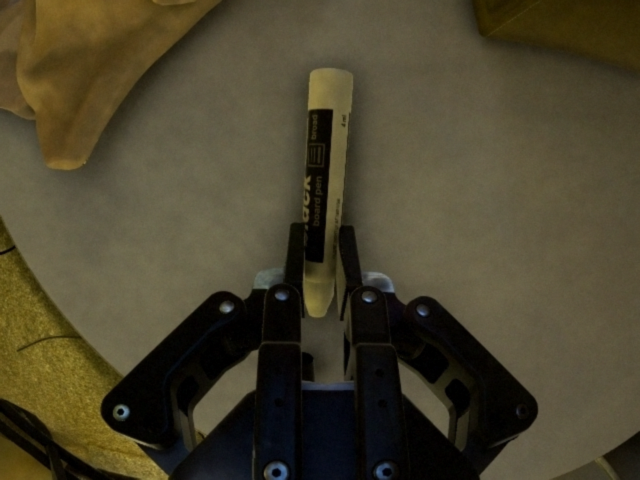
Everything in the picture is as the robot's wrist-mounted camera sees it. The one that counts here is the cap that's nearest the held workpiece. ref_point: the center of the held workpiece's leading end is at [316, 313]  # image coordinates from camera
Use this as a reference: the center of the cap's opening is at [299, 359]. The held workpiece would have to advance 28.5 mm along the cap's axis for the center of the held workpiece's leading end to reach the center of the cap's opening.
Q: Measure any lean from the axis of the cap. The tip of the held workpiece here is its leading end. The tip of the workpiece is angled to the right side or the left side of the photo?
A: It is angled to the left side.
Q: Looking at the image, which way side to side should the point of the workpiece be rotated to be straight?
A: Right
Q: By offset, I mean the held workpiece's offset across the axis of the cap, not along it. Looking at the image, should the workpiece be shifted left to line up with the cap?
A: Yes
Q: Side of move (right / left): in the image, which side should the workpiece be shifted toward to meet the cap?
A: Left
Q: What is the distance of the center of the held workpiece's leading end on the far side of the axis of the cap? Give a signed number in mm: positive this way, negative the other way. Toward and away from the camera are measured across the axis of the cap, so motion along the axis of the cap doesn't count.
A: -2.7
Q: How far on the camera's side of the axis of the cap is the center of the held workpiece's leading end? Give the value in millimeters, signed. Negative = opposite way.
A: +2.7
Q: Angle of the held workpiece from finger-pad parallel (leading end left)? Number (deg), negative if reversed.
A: +1
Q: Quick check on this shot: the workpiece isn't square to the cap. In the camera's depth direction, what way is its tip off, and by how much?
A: Away from the camera, 2°
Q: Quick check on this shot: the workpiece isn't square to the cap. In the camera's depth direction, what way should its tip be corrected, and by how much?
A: Toward the camera, 2°
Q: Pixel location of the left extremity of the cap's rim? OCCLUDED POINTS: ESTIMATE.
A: [285, 359]
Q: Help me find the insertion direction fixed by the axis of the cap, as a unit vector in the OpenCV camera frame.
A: [-0.03, 0.98, 0.21]
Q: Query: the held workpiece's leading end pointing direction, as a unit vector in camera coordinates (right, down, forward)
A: [-0.06, 0.97, 0.24]
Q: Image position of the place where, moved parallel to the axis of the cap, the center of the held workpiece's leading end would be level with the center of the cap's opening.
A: [315, 362]
